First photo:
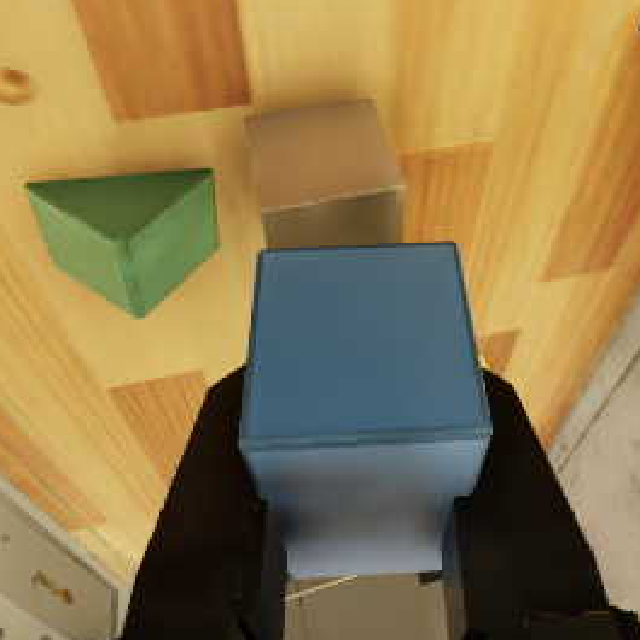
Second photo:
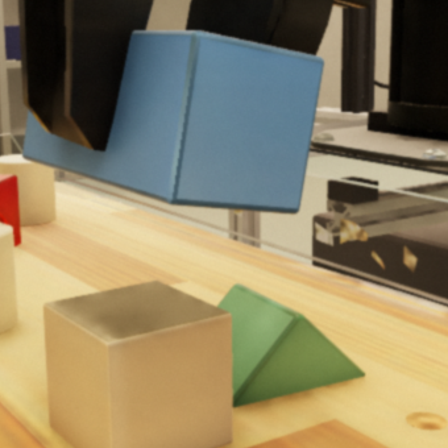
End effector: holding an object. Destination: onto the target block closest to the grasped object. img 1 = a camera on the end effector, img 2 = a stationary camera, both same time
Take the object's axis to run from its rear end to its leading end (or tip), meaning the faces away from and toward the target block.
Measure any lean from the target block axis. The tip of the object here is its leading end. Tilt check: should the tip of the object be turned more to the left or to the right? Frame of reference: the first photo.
left
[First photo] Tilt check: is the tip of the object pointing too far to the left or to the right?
right
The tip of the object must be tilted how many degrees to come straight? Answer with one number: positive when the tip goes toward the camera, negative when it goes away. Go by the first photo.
+2°
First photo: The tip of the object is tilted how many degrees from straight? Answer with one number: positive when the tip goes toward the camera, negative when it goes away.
-2°
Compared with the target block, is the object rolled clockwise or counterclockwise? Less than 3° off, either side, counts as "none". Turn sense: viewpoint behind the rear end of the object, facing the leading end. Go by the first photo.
none
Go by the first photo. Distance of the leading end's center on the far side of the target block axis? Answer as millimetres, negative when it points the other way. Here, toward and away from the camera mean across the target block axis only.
-4
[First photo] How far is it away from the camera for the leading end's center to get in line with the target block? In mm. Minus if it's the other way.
4
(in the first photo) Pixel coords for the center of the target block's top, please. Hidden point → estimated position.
x=337, y=246
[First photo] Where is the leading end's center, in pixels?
x=361, y=348
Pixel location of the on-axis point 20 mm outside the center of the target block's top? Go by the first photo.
x=359, y=327
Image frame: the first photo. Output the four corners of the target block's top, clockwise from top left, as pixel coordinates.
x=257, y=212, x=409, y=184, x=403, y=274, x=274, y=300
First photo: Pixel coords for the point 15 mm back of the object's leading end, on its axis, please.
x=365, y=432
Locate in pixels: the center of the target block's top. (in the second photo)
x=134, y=307
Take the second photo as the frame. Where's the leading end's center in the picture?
x=146, y=184
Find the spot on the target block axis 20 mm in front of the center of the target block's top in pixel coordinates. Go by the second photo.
x=131, y=214
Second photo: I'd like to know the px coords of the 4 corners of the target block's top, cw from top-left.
x=39, y=302, x=156, y=278, x=235, y=312, x=106, y=343
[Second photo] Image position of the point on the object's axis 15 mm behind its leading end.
x=157, y=110
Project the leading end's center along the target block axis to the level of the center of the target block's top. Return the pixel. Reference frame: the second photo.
x=149, y=311
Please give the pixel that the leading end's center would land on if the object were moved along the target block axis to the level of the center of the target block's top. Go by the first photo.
x=331, y=234
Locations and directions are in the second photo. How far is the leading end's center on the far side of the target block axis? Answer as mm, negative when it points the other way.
-3
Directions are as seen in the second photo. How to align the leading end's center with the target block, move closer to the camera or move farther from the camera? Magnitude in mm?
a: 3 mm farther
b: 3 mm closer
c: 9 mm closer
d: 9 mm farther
a
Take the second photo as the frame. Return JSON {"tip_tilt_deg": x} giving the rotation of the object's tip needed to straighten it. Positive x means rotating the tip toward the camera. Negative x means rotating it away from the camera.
{"tip_tilt_deg": -5}
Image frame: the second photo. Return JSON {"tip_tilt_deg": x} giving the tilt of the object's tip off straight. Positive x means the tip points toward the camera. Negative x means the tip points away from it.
{"tip_tilt_deg": 5}
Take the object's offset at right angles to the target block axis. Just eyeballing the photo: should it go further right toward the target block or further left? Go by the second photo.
It should go further left.
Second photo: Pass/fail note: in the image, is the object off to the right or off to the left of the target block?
Off to the right
